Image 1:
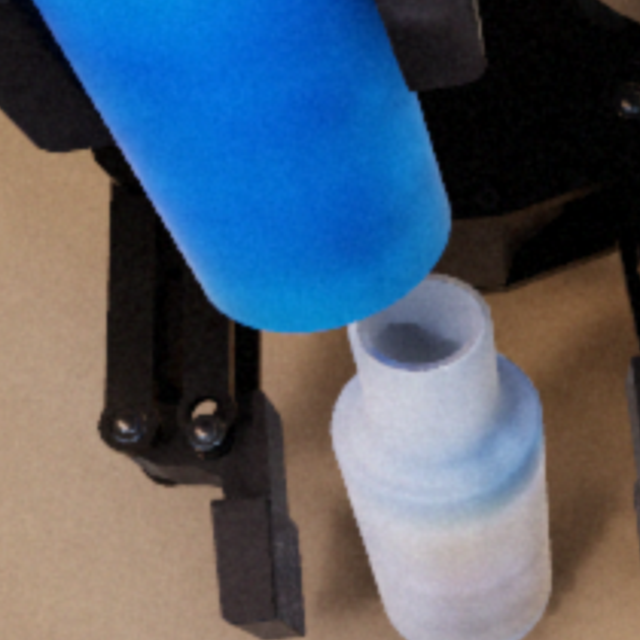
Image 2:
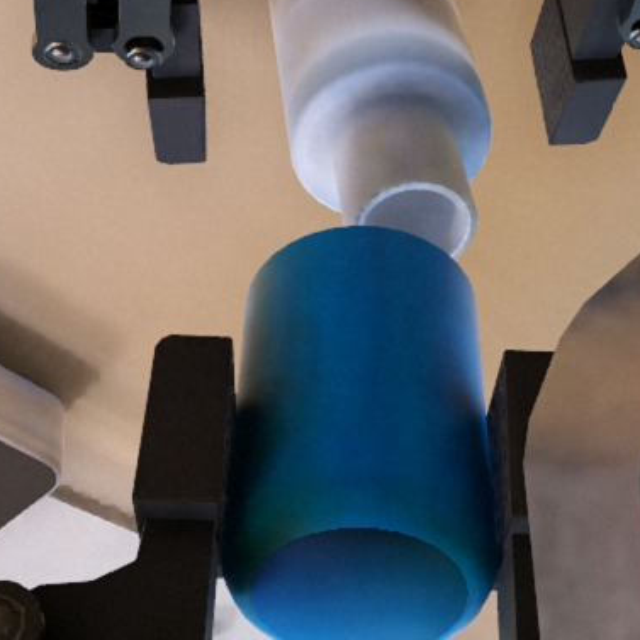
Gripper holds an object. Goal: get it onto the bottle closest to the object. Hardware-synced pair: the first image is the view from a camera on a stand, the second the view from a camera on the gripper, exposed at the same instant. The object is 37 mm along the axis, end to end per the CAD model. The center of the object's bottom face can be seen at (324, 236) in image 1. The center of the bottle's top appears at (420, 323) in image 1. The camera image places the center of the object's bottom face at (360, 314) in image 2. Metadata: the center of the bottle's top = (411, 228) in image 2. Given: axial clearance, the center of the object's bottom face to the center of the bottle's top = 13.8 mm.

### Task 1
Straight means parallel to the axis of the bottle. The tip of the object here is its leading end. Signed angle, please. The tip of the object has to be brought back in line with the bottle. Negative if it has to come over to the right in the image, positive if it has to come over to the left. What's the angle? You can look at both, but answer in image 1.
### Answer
7.3°

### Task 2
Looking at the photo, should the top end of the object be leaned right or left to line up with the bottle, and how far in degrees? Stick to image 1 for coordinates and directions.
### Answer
Right, 7.3°
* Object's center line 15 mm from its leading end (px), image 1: (268, 108)
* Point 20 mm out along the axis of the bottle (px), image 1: (394, 179)
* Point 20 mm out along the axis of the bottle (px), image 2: (439, 347)
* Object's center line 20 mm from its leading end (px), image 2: (360, 450)
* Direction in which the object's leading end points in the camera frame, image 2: [0.02, -0.65, 0.76]
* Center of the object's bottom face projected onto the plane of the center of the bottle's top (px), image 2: (346, 233)
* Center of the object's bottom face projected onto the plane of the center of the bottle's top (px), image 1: (349, 331)
